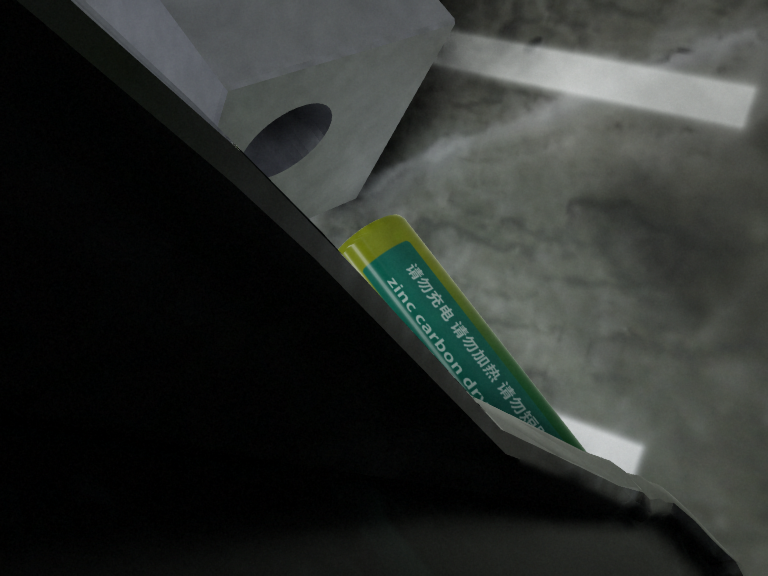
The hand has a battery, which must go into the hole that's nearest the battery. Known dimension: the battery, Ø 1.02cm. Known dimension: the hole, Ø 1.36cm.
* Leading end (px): (363, 242)
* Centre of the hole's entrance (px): (286, 142)
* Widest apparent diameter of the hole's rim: 110 px
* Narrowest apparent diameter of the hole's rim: 47 px
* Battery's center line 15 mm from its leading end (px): (446, 351)
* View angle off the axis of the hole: 65 degrees
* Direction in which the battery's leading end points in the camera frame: [-0.58, -0.77, 0.25]
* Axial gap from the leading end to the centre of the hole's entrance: 18.5 mm
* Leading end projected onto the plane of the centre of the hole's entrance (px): (270, 117)
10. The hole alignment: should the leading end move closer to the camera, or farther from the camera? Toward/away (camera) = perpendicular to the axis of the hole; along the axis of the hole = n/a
Farther
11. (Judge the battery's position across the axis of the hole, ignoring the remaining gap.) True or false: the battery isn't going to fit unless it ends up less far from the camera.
False
